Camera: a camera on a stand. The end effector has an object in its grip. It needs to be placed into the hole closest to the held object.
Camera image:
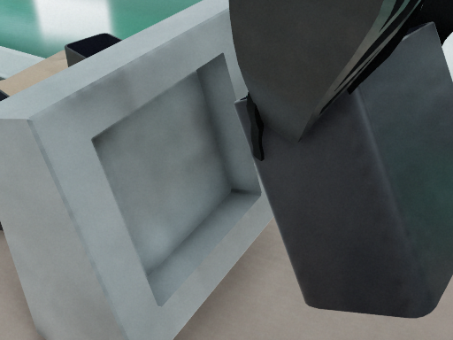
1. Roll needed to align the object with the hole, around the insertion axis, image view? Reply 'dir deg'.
ccw 9
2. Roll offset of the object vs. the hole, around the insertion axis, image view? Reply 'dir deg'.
cw 9
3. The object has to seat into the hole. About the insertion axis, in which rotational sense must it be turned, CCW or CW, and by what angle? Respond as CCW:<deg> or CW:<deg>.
CCW:9
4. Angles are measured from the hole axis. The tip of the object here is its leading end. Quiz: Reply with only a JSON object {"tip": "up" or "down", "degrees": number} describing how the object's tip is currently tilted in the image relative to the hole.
{"tip": "down", "degrees": 11}
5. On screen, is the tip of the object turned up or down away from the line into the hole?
down
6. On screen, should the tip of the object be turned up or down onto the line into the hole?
up
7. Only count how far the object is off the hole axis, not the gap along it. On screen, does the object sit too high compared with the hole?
Yes
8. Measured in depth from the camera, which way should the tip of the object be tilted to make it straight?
Toward the camera
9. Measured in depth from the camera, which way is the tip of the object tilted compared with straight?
Away from the camera
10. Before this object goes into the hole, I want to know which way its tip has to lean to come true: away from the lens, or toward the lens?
Toward the lens
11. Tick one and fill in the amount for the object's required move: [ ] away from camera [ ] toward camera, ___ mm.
Toward camera, 5.2 mm
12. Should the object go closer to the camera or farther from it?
Closer
